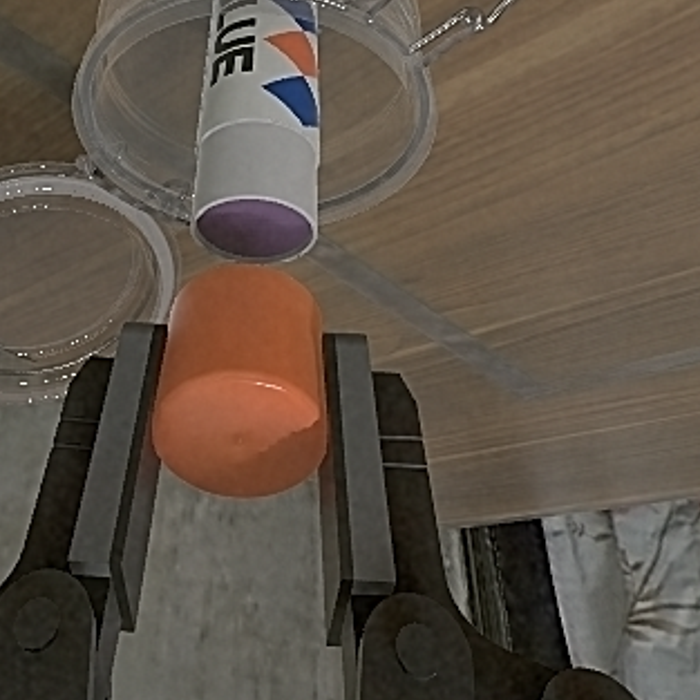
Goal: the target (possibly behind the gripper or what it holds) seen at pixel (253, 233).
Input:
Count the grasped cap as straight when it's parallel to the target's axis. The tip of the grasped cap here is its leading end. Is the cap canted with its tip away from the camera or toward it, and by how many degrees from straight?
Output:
Tip away from the camera, 22°
